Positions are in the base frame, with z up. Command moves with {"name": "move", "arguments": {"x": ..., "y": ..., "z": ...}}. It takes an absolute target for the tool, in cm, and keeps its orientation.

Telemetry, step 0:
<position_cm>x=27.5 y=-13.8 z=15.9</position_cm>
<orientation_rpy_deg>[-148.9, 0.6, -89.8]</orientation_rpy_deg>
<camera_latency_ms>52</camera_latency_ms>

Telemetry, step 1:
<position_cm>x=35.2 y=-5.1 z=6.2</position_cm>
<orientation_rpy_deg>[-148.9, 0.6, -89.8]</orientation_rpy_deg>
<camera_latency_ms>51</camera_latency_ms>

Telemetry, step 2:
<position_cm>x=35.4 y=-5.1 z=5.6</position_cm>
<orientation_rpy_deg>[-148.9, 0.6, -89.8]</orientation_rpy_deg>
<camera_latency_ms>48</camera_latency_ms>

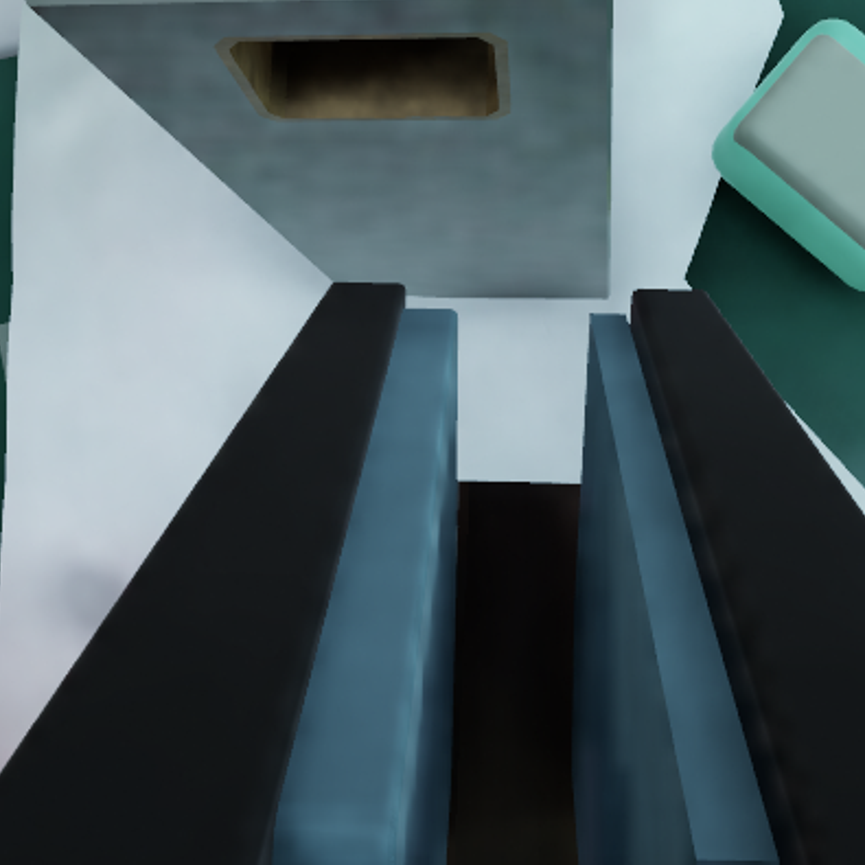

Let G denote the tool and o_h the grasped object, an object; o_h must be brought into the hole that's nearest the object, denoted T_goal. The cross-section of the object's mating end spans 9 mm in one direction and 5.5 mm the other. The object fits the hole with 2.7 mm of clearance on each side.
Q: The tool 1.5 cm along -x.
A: {"name": "move", "arguments": {"x": 33.9, "y": -5.1, "z": 5.6}}
